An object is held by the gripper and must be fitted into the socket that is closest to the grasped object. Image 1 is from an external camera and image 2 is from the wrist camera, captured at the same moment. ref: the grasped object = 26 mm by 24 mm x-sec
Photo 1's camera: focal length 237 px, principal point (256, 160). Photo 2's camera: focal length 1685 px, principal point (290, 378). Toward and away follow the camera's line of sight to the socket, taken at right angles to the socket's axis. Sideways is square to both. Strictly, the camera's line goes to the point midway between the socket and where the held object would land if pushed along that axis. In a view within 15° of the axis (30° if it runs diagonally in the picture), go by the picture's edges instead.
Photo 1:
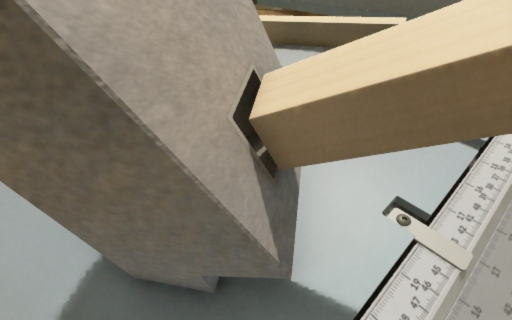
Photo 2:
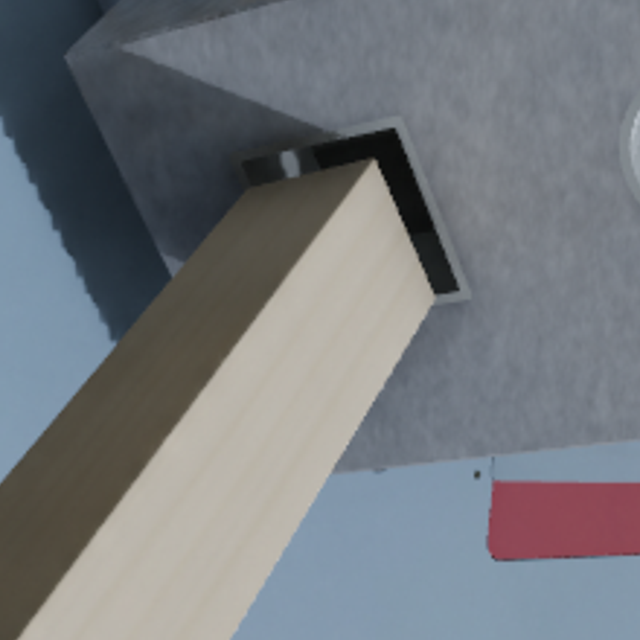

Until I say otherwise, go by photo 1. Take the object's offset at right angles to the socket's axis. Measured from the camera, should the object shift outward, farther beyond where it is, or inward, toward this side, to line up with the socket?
Inward

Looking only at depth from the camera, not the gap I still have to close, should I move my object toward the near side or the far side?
Toward the near side.

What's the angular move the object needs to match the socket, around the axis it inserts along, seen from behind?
2.3 degrees clockwise

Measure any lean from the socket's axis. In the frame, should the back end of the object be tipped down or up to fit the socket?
up
